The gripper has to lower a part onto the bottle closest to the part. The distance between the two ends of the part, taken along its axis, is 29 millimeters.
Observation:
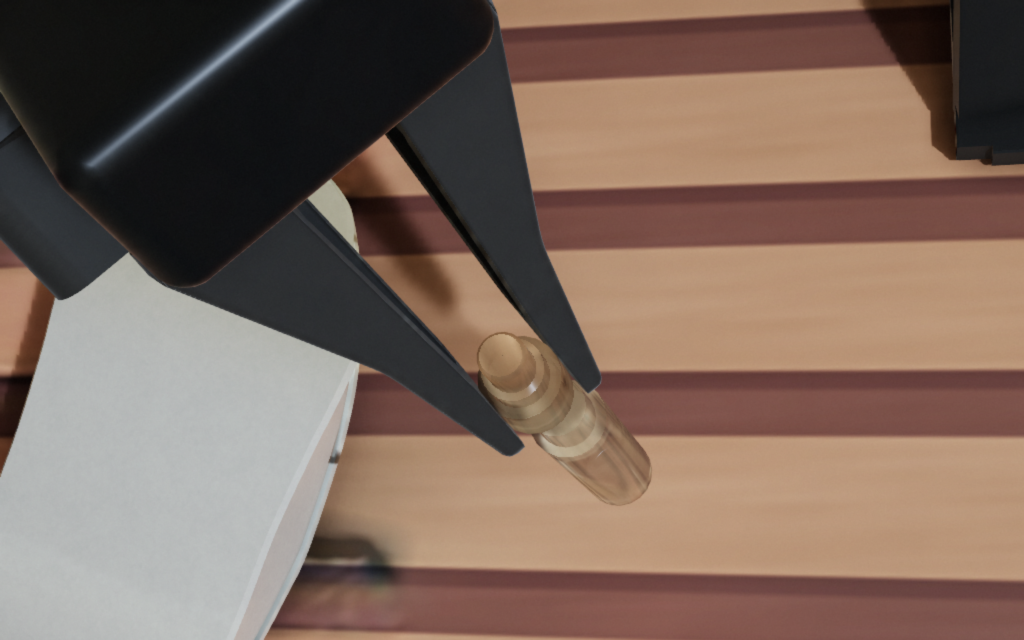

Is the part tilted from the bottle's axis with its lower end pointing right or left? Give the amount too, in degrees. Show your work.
Lower end at (533, 393)
20 mm back along its center line: (511, 367)
If it were straight, that would be at (508, 367)
The difference has a component of 3.0 px right
At about 6.14 px/mm, that's 3.0 / 6.14 = 0.5 mm
Its back end leans asin(0.5 / 20) = 1° that way, so its lower end points left
Final answer: 1° left
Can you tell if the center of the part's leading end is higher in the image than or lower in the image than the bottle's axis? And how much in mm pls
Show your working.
Lower end at (533, 393), bottle at (555, 406)
Gap along the axis ≈ 2.0 mm
Pushed straight on, it lands at (535, 396)
Its miss has a component of 10.9 px up in the image
Scale that way ≈ 5.73 px/mm
Offset = 10.9 / 5.73 = 1.9 mm
Final answer: 1.9 mm higher
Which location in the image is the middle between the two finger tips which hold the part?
(548, 409)
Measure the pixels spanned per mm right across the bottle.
5.8
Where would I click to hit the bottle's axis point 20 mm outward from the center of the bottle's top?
(532, 380)
